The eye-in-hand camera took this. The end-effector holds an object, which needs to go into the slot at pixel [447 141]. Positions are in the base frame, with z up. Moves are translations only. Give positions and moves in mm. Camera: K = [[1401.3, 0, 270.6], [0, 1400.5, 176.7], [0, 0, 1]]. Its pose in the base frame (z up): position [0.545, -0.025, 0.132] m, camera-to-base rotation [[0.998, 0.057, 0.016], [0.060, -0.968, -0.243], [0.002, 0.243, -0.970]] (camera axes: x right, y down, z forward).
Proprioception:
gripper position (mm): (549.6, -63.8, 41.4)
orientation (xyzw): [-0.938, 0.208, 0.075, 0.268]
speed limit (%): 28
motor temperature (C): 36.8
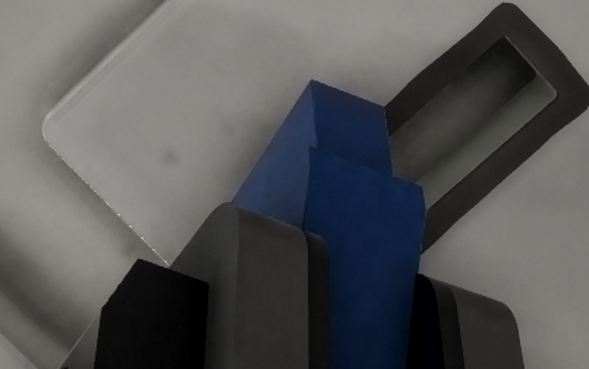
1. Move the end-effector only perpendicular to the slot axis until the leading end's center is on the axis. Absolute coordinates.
(562.7, -61.9, 41.4)
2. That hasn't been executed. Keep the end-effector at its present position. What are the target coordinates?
(549.6, -63.8, 41.4)
